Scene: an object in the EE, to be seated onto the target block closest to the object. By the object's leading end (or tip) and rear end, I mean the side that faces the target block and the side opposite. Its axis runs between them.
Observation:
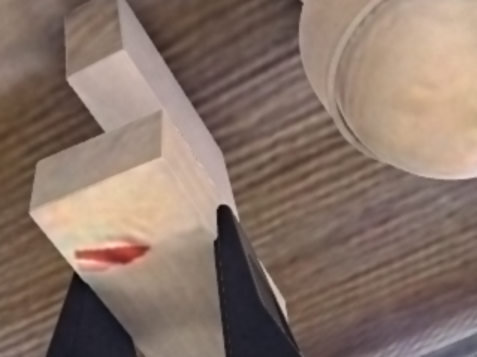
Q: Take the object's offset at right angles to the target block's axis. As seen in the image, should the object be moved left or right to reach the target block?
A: Right
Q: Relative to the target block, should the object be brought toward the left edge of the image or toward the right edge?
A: It should be brought toward the right edge.
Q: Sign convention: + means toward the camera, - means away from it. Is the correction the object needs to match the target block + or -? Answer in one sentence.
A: The correction is -.
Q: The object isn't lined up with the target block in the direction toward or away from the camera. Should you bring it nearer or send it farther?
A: Farther
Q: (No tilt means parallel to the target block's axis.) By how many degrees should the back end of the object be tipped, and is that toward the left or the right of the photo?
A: 6°, toward the right.
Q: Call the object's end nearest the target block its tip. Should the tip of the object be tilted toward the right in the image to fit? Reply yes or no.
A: no
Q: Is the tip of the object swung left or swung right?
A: It's swung right.
